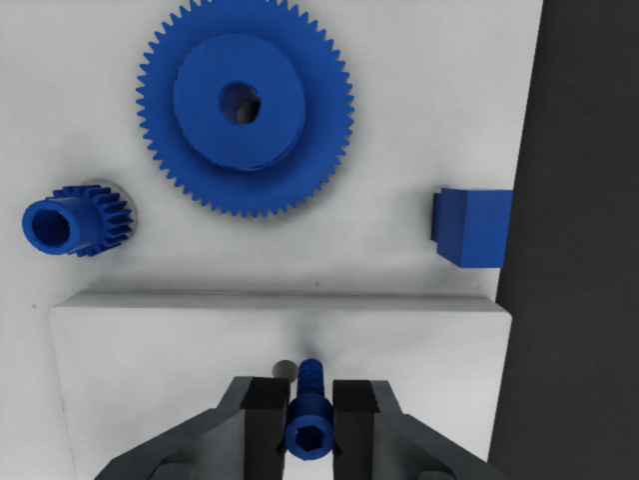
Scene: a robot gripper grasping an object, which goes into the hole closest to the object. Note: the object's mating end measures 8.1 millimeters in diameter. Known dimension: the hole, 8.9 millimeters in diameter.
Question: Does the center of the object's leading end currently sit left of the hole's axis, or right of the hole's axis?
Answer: Right
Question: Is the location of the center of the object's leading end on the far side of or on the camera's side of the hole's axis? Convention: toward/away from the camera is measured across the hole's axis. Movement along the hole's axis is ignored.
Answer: Camera's side
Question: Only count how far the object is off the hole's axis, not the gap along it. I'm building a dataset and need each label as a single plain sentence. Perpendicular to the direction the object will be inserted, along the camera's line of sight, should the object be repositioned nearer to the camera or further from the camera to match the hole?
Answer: It should be repositioned further from the camera.
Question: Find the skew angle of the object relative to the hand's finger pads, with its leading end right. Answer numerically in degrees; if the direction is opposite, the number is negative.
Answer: -2
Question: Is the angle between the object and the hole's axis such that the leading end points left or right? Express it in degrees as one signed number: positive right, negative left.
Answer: 1
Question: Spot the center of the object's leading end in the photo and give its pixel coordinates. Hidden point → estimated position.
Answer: (310, 368)
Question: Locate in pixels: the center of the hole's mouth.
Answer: (285, 372)
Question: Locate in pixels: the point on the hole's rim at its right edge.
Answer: (298, 372)
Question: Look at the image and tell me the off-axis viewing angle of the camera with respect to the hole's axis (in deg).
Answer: 36
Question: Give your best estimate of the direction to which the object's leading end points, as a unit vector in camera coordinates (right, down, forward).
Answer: [-0.02, -0.17, 0.99]
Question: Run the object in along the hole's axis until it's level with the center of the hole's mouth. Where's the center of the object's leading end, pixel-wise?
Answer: (310, 364)
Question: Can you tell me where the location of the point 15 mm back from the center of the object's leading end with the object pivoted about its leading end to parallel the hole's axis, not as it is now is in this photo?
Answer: (310, 402)
